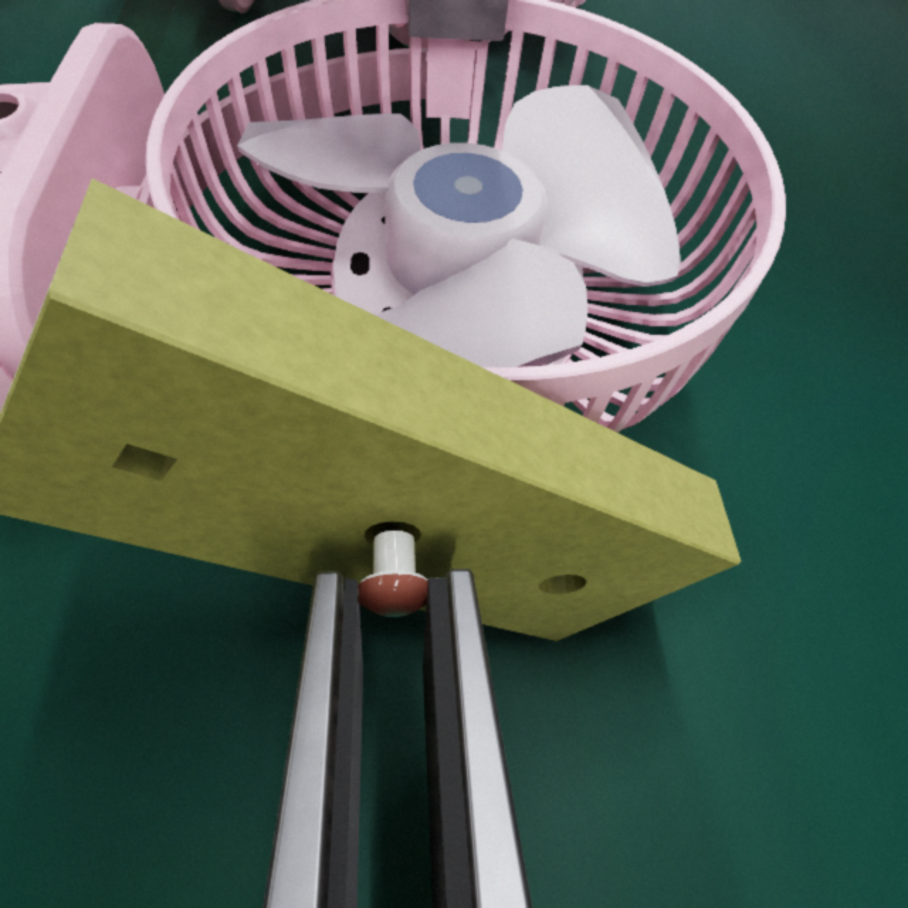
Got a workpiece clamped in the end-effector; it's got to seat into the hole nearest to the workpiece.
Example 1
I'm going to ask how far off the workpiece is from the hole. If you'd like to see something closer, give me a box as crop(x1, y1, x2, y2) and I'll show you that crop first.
crop(290, 450, 460, 620)
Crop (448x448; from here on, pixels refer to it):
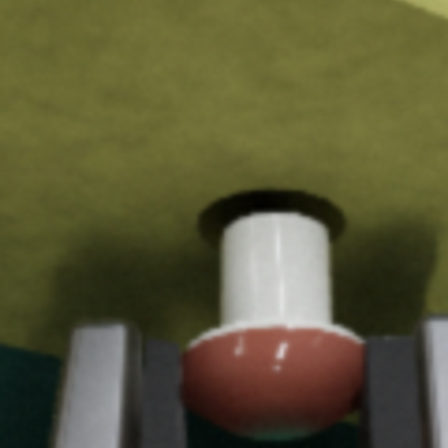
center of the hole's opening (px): (271, 224)
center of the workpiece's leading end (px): (275, 237)
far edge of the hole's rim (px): (271, 258)
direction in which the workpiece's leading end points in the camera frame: [-0.06, -0.83, 0.56]
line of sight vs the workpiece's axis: 63°
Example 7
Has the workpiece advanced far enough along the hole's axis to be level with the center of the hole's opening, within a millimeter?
no
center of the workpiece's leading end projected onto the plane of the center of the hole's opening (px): (275, 190)
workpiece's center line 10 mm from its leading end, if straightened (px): (277, 384)
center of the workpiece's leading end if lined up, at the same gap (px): (271, 271)
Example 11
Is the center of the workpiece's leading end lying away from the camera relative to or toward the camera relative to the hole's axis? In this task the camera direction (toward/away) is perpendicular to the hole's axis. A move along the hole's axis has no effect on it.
toward
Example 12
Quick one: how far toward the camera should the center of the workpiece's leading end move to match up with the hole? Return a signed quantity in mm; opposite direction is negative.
-5
